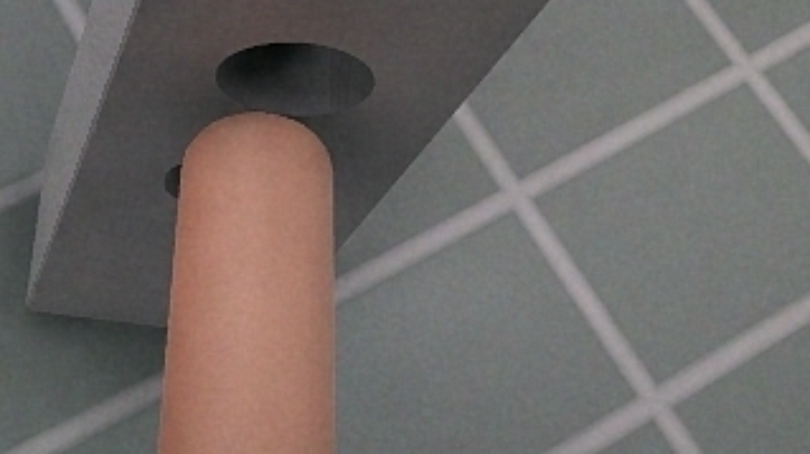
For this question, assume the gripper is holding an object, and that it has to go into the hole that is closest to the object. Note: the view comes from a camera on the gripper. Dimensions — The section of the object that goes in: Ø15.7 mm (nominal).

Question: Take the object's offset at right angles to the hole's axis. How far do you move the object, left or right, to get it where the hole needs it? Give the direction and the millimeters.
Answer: 3.5 mm right
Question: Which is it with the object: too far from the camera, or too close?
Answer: Too far from the camera, 8.0 mm.
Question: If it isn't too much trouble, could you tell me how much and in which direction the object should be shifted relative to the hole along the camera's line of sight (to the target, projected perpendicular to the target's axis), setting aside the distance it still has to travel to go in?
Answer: 8.0 mm toward the camera
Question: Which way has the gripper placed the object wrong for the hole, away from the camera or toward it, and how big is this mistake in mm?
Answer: Away from the camera, 8.0 mm.
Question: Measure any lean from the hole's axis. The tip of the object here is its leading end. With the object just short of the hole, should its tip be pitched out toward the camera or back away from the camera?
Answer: Out toward the camera
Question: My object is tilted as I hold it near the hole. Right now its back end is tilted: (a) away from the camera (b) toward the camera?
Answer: b
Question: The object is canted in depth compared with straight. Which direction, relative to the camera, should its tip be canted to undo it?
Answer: Toward the camera
